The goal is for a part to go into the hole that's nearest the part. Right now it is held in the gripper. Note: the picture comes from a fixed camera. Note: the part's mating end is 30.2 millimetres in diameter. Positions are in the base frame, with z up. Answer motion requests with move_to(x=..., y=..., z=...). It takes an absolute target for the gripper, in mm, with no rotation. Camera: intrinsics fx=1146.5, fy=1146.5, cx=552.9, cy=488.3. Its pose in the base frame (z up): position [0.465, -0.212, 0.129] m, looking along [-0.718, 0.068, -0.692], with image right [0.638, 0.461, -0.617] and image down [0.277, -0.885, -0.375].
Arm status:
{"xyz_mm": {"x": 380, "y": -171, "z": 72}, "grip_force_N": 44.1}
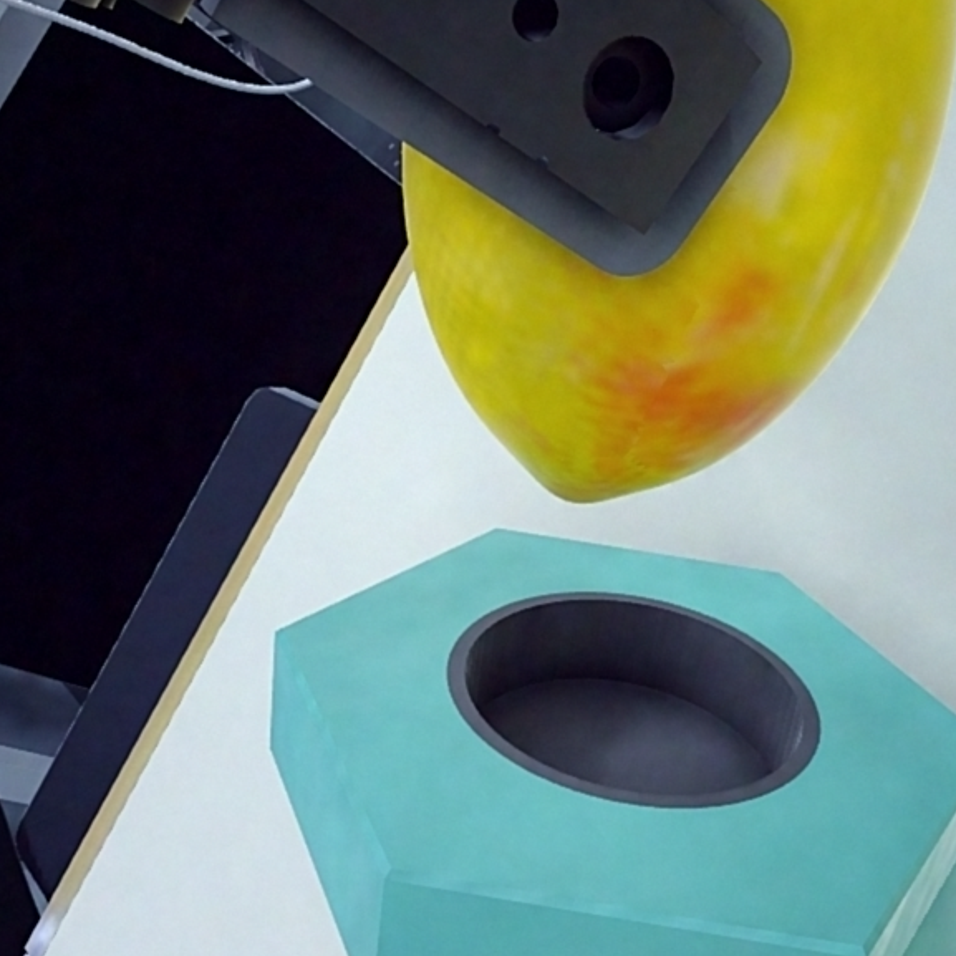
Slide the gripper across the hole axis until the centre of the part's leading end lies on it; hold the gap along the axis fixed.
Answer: move_to(x=395, y=-173, z=72)

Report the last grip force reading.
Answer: 44.1 N

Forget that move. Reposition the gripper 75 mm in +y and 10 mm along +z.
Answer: move_to(x=380, y=-96, z=82)
